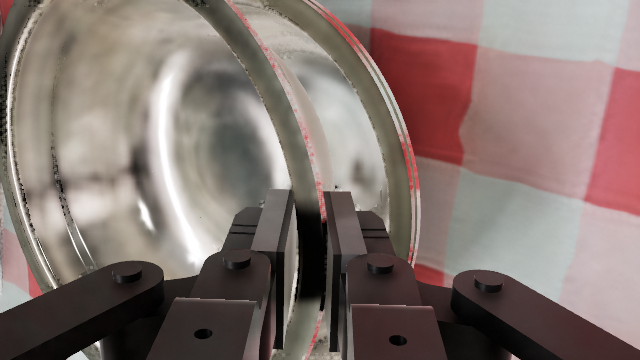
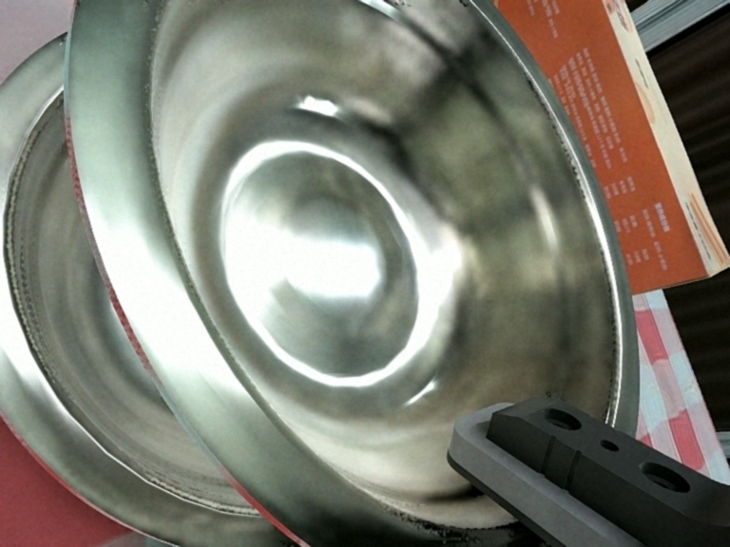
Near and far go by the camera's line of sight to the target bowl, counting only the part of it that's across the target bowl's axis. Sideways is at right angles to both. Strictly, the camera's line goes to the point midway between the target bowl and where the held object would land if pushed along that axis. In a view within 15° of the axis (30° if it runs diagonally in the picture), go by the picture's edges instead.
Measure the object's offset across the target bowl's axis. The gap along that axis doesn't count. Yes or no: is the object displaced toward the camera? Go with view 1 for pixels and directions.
Yes
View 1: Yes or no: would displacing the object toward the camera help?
No
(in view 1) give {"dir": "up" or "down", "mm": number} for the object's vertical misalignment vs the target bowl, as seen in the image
{"dir": "up", "mm": 6}
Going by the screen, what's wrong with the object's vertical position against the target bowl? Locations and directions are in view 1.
It's high
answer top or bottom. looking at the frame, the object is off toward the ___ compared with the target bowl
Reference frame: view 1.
top
